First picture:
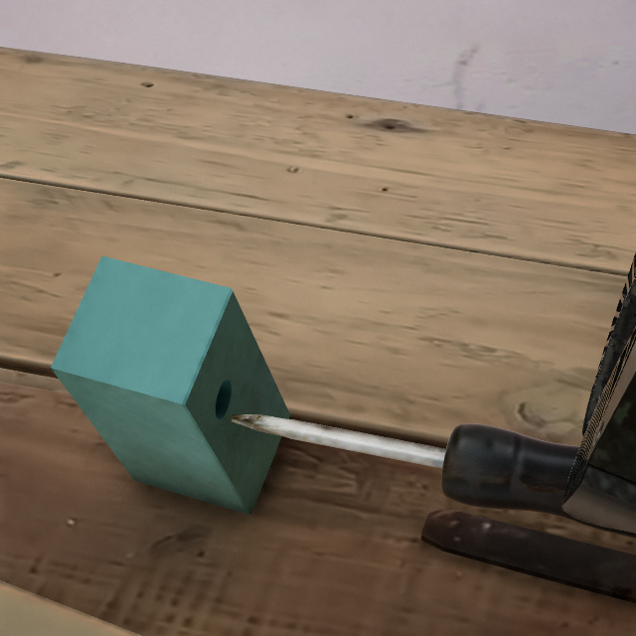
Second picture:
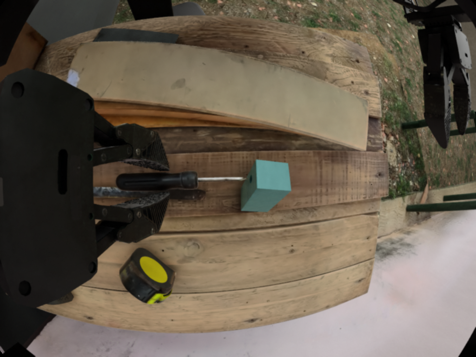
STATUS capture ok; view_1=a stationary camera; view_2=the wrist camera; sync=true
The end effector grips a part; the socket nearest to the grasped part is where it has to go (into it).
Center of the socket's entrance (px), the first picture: (223, 399)
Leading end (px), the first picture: (231, 417)
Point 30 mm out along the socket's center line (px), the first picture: (341, 431)
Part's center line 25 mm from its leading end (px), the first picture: (332, 437)
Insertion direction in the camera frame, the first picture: [-0.93, -0.23, 0.30]
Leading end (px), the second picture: (247, 178)
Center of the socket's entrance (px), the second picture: (250, 179)
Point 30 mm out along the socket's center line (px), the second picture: (221, 176)
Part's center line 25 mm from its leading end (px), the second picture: (224, 179)
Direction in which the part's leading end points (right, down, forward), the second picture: [0.99, -0.02, 0.16]
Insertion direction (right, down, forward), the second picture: [0.98, 0.09, 0.17]
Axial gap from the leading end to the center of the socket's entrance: 2.0 mm
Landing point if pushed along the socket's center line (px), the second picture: (249, 178)
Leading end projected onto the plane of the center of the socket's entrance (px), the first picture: (223, 415)

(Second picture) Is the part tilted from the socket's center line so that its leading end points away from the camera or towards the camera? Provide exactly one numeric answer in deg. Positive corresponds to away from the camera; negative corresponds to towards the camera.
-0.2

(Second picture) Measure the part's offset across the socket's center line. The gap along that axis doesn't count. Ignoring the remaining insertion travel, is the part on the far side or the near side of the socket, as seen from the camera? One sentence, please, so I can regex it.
It is on the far side.

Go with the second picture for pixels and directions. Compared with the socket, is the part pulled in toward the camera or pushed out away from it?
Pushed out

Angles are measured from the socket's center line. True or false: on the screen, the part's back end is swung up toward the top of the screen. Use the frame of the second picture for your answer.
False

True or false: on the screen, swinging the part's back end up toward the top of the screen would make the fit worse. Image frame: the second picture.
False
